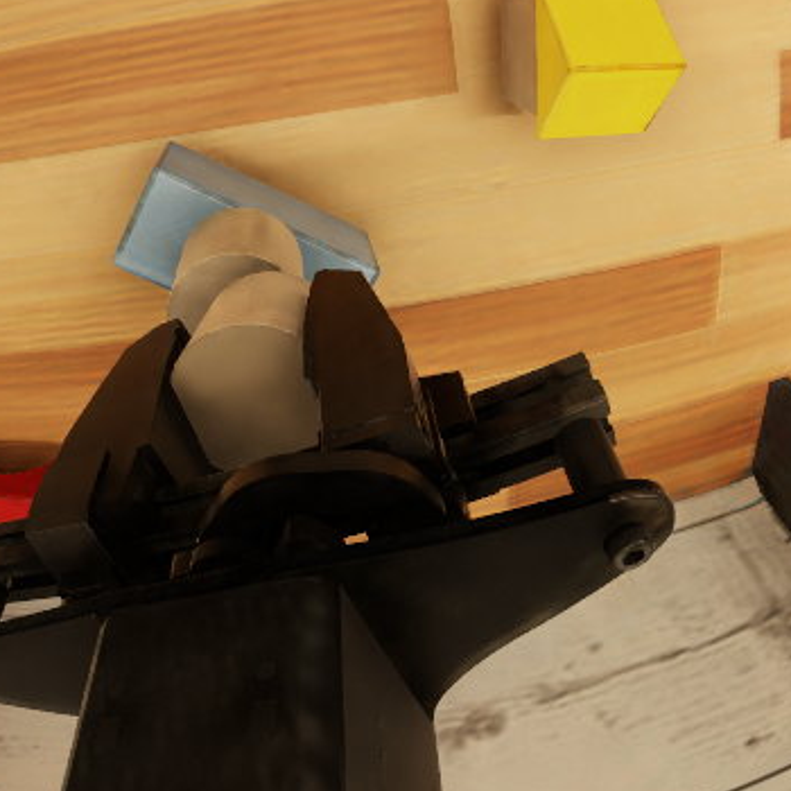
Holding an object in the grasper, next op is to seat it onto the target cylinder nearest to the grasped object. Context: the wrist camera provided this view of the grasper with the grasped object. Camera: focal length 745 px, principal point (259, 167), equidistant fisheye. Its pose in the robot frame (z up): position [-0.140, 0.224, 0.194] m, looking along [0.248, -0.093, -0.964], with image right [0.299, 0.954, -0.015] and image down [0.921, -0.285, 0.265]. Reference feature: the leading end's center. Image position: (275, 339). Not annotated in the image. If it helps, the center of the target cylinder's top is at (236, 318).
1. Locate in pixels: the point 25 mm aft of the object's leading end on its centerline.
(257, 394)
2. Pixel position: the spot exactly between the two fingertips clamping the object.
(263, 342)
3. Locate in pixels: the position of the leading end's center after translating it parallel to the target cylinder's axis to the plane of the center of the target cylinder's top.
(274, 326)
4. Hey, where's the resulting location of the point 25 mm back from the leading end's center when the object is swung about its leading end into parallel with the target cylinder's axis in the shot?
(275, 410)
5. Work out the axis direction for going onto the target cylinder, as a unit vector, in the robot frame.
[0.00, 0.00, -1.00]
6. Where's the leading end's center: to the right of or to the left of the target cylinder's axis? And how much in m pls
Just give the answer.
Right, 0.008 m
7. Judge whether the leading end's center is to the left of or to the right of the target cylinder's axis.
Right
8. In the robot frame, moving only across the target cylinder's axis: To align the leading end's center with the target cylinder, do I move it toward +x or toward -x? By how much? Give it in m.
-x, 0.004 m
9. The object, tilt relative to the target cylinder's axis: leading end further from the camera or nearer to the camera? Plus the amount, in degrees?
Further, 6.7°
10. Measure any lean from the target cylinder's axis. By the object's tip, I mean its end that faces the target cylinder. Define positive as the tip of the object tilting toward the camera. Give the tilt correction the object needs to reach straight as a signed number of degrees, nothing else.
6.7
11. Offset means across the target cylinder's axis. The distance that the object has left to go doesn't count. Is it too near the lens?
No
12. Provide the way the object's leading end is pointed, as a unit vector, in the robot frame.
[0.15, 0.08, -0.99]
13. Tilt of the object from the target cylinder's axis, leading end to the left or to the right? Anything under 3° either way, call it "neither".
Right
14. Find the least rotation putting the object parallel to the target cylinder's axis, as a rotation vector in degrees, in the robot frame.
[-5, 9, 0]
